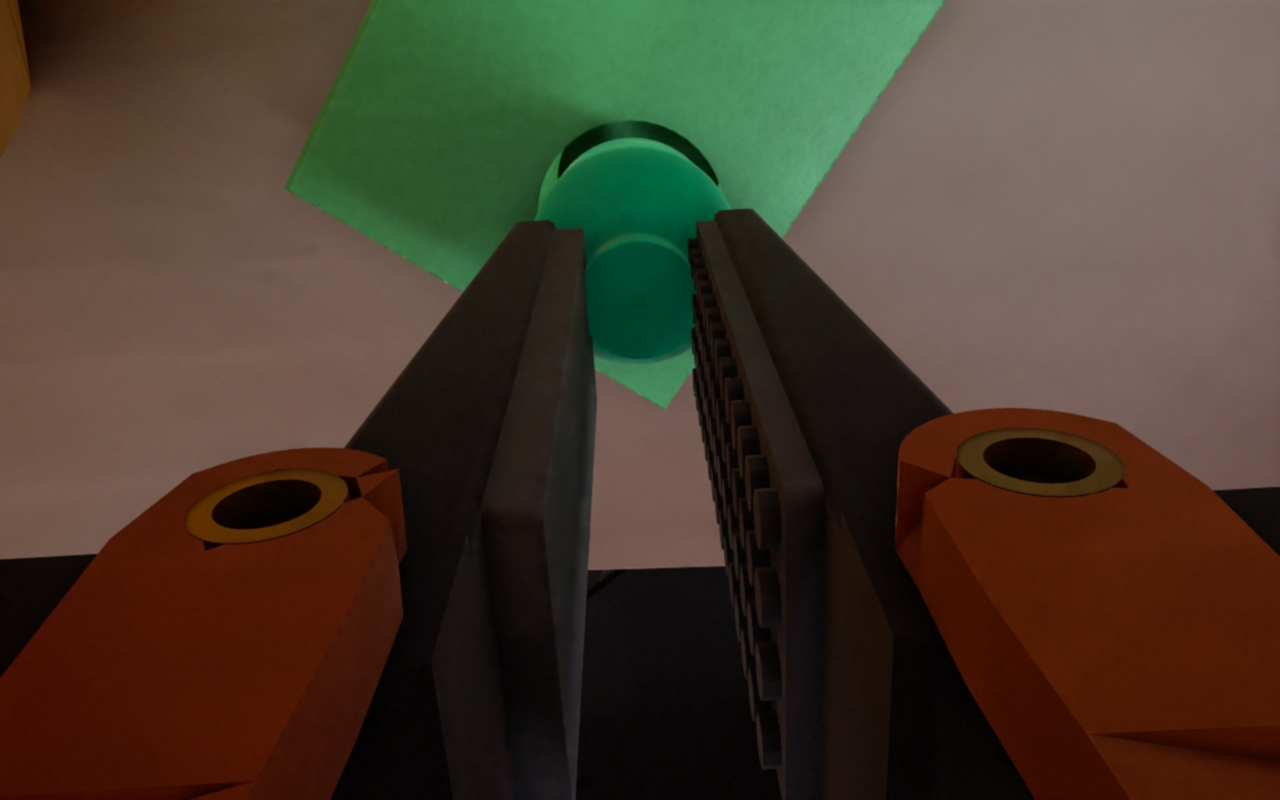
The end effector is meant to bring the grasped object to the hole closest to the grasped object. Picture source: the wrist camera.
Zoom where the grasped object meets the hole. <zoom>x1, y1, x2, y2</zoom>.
<zoom>440, 100, 760, 420</zoom>
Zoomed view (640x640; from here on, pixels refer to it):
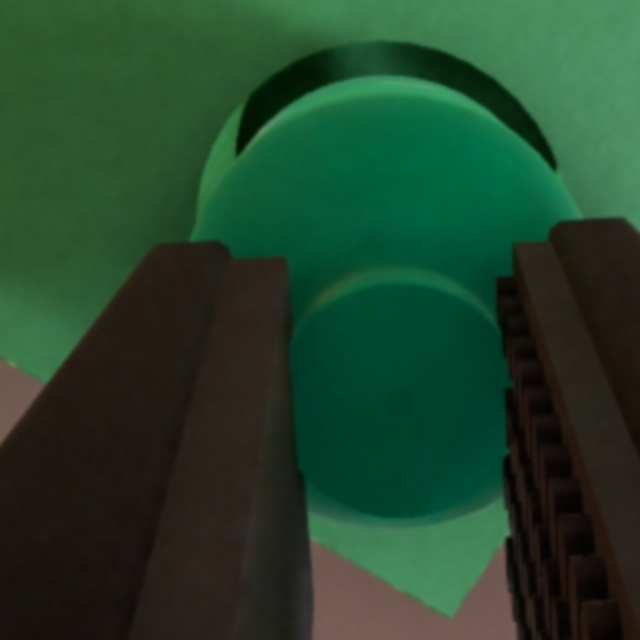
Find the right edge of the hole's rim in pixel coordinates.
x=569, y=234
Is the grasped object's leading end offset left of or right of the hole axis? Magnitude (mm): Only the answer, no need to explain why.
0.3 mm right
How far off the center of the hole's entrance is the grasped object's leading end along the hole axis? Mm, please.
Hard to tell when looking along the axis: about 0 to 12 mm. A look from the side would help.
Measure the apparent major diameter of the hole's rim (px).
374
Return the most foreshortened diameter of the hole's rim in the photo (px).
367
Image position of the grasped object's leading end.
x=384, y=246
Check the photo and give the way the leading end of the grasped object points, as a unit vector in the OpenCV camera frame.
[-0.03, -0.36, 0.93]
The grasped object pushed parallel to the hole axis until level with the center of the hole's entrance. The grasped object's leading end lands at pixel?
x=386, y=239
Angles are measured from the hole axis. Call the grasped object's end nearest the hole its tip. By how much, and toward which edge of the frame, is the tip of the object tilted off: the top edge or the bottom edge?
2° toward the bottom edge
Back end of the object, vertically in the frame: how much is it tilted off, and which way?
2°, up
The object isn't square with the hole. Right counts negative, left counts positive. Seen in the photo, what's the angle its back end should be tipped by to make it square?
4°
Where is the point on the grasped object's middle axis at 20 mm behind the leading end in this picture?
x=390, y=311
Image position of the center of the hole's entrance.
x=381, y=232
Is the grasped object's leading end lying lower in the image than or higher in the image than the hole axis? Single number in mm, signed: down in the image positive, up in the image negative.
+0.5
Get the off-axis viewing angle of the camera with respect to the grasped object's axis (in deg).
11
